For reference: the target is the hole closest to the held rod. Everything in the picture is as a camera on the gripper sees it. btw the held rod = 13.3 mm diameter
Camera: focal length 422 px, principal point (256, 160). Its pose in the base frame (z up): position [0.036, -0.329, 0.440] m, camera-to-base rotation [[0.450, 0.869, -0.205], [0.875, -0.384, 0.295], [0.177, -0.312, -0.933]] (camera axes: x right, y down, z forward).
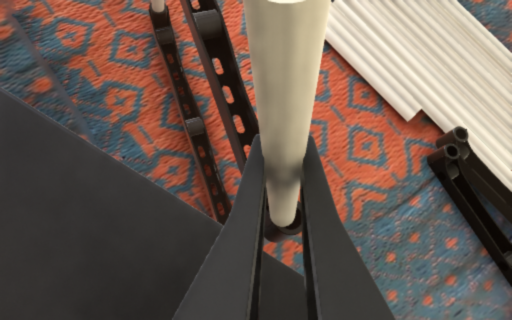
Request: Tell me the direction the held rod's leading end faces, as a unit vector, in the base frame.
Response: [0.11, 0.21, -0.97]
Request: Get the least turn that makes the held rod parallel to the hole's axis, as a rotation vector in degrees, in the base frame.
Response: [-12, 6, 0]
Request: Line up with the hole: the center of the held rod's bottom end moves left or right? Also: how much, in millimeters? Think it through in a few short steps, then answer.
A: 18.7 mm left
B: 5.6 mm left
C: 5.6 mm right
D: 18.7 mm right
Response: Leading end at (282, 214), hole at (290, 217)
Gap along the axis ≈ 5.0 mm
Pushed straight in, it lands at (280, 216)
Its miss has a component of 10.0 px left
Scale that way ≈ 1.78 px/mm
Offset = 10.0 / 1.78 = 5.6 mm
Answer: C
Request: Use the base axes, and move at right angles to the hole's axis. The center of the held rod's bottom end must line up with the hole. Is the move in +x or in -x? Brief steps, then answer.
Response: Move right ≈ 5.6 mm, along [0.46, 0.89, 0.00]
Move down in the image ≈ 0.6 mm, along [0.89, -0.46, 0.00]
x: 5.6 × 0.46 + 0.6 × 0.89 = 3.1 mm
Answer: +x
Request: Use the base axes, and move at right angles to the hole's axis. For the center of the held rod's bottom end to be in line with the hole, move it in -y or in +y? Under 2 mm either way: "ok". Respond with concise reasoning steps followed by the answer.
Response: Move right ≈ 5.6 mm, along [0.46, 0.89, 0.00]
Move down in the image ≈ 0.6 mm, along [0.89, -0.46, 0.00]
y: 5.6 × 0.89 + 0.6 × -0.46 = 4.7 mm
Answer: +y
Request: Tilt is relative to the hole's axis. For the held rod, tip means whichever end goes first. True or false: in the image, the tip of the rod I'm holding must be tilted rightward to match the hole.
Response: False
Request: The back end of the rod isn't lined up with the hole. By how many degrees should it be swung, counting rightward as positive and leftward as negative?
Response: +13°
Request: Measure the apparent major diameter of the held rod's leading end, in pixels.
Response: 25
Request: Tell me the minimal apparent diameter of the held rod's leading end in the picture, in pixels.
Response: 24
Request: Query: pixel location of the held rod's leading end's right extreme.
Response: (295, 214)
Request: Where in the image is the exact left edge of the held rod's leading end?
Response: (269, 214)
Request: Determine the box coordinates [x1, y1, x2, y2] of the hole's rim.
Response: [278, 205, 302, 229]
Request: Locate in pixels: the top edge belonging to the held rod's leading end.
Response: (282, 201)
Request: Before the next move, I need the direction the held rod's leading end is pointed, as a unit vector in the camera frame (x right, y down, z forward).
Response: [0.06, 0.32, 0.95]
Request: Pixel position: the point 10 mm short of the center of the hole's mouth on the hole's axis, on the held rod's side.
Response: (295, 213)
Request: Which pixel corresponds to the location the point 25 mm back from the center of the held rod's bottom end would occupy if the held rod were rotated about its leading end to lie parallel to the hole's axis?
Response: (294, 204)
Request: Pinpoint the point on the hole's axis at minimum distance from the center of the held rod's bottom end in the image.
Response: (292, 215)
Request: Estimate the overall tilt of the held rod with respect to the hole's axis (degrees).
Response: 13
